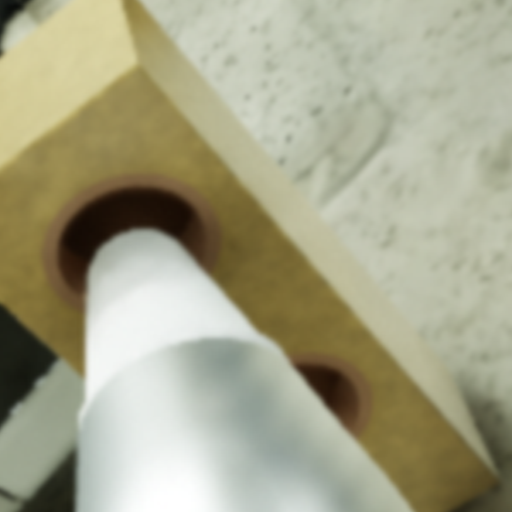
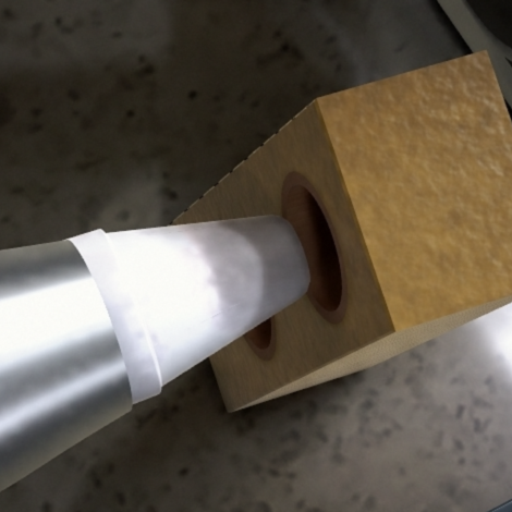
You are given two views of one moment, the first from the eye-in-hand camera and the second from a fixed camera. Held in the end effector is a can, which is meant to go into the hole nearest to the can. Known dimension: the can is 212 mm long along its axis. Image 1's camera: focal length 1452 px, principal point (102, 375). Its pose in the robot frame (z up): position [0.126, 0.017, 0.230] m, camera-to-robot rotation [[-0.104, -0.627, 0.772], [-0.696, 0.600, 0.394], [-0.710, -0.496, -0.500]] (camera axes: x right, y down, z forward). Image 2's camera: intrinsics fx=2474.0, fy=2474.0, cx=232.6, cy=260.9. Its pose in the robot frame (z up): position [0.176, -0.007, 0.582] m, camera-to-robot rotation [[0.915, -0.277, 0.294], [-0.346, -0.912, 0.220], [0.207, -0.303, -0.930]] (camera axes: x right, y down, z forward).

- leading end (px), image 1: (134, 261)
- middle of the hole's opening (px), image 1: (131, 249)
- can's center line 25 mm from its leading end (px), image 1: (165, 351)
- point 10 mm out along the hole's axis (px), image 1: (138, 281)
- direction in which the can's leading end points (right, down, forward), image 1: [-0.19, -0.67, 0.72]
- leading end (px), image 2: (299, 251)
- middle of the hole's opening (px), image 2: (313, 248)
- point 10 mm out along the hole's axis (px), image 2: (270, 261)
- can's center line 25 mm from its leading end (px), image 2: (188, 291)
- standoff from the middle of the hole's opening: 3 mm
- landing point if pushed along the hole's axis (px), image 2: (313, 247)
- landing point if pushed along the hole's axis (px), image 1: (132, 251)
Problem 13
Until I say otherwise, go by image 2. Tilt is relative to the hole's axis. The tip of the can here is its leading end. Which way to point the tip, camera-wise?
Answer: Away from the camera.
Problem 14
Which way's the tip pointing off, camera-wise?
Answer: Toward the camera.
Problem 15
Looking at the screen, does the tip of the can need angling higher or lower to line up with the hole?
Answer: Lower
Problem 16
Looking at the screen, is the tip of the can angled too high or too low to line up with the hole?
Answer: Too high
